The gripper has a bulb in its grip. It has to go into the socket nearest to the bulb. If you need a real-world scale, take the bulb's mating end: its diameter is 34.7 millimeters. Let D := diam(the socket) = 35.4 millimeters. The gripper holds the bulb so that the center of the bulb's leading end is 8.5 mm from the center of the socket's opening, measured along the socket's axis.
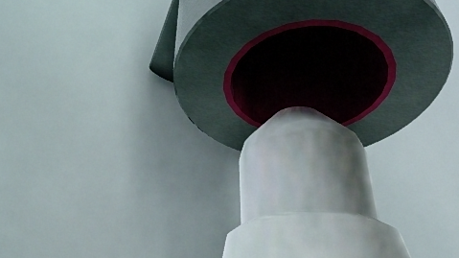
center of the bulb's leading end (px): (296, 117)
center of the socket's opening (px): (307, 84)
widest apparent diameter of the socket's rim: 160 px
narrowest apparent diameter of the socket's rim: 104 px
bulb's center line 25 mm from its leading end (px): (309, 234)
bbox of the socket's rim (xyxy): [230, 25, 388, 131]
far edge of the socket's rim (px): (314, 130)
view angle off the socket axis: 48°
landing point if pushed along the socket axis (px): (292, 88)
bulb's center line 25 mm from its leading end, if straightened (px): (314, 224)
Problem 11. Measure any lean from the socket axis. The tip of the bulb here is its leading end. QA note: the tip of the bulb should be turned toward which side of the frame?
Left
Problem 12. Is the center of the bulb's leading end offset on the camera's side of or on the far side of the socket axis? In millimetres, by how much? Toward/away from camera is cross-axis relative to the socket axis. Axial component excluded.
far side, 0.6 mm
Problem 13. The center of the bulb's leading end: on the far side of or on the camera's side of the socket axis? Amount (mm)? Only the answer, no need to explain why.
far side, 0.6 mm
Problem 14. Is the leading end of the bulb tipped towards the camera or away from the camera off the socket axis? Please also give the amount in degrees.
towards, 11°
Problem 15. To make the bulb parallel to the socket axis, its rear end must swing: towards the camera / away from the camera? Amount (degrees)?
towards, 11°
